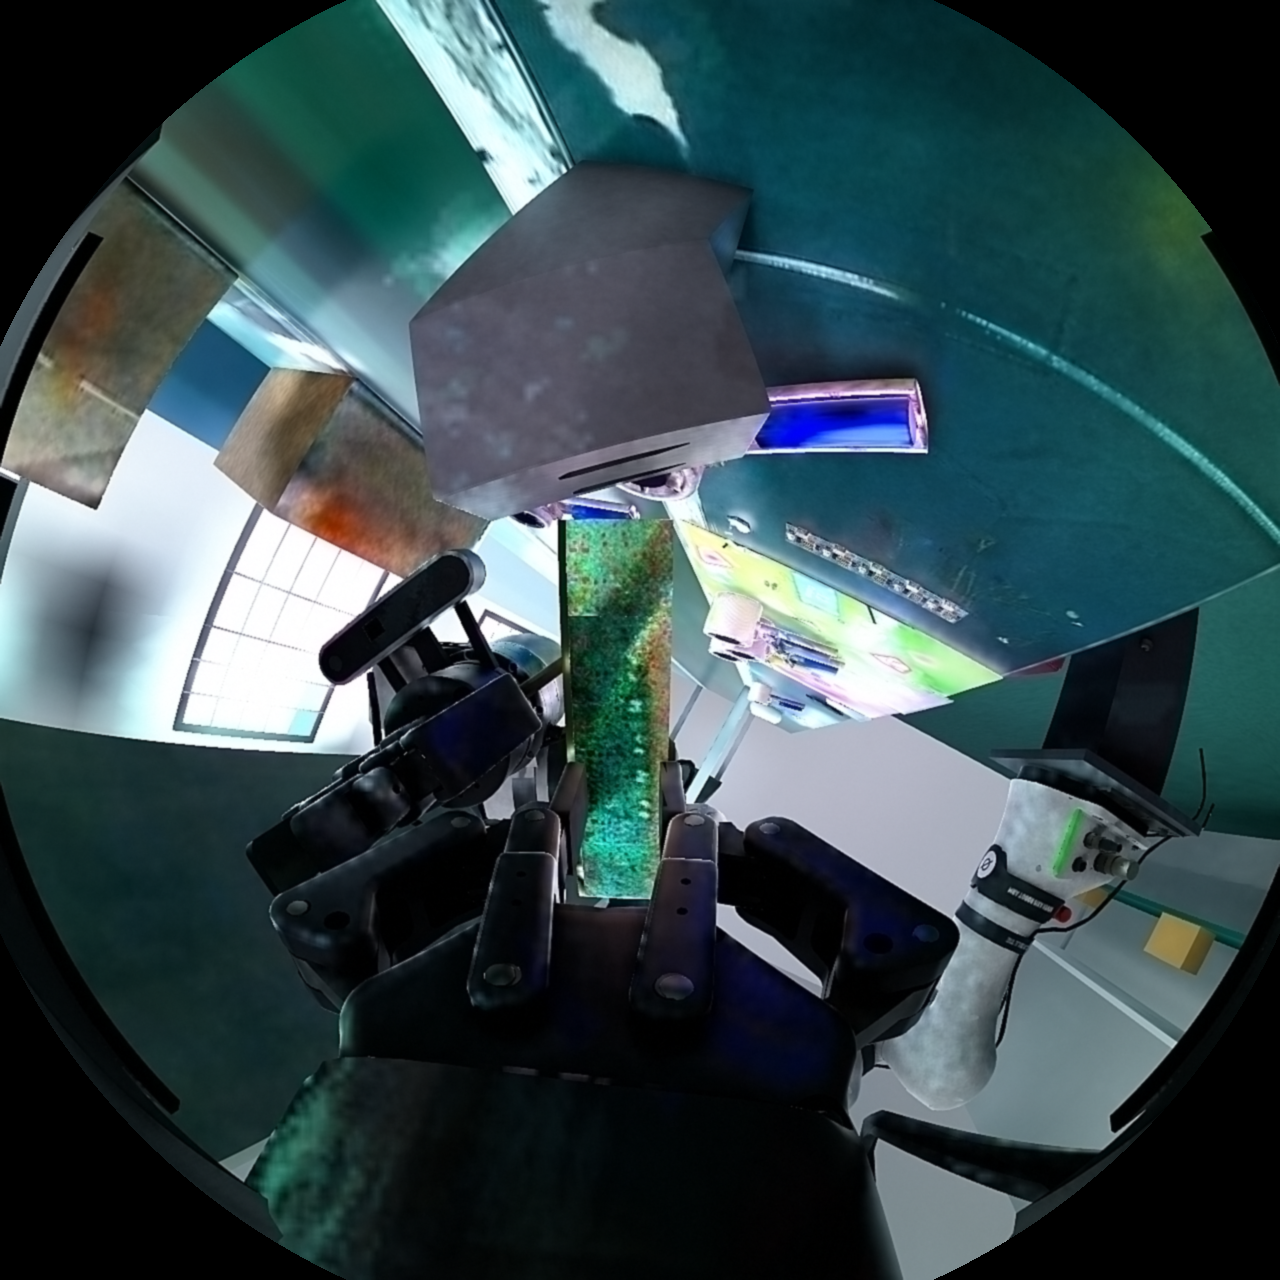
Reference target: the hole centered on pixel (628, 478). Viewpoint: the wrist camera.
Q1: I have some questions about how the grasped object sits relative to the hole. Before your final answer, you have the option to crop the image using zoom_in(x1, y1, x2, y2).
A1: zoom_in(280, 330, 860, 910)
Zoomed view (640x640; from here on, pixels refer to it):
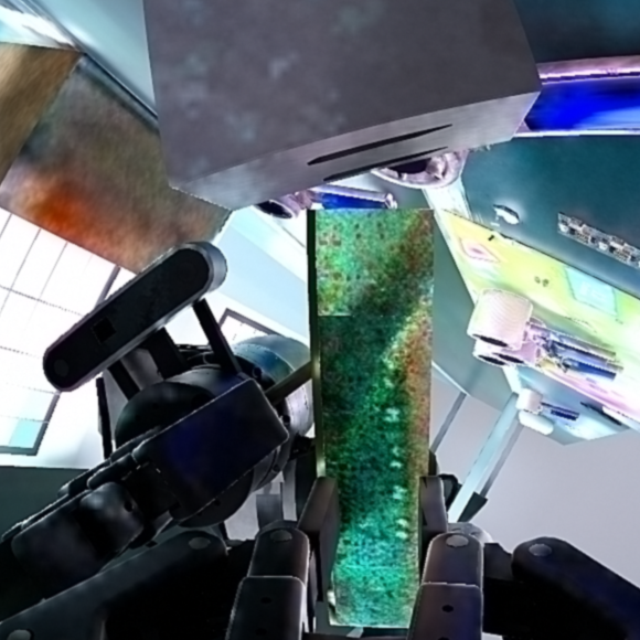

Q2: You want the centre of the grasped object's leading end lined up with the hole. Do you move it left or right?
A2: Right

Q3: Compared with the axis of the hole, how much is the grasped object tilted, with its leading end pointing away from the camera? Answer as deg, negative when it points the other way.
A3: -11

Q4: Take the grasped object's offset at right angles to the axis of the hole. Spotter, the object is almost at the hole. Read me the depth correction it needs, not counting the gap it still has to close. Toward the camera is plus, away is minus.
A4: -2.6 mm

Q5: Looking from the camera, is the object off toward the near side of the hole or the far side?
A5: Near side

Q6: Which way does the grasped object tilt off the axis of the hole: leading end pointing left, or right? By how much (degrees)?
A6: 14° right

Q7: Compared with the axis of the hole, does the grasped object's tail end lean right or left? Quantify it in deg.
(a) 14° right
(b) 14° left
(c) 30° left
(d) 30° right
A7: b

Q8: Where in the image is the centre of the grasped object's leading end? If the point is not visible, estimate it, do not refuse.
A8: (369, 208)

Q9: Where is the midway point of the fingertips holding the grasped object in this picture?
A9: (378, 505)

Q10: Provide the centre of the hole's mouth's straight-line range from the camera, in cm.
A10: 14.6 cm

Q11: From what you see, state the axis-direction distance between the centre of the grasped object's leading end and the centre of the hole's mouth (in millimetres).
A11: 11.4

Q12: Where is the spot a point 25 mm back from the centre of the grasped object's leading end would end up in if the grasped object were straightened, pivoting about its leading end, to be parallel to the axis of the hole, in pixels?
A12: (392, 301)

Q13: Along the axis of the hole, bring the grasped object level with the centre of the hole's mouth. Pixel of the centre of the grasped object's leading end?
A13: (359, 167)

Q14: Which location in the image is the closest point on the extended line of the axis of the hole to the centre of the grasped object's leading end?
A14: (394, 203)
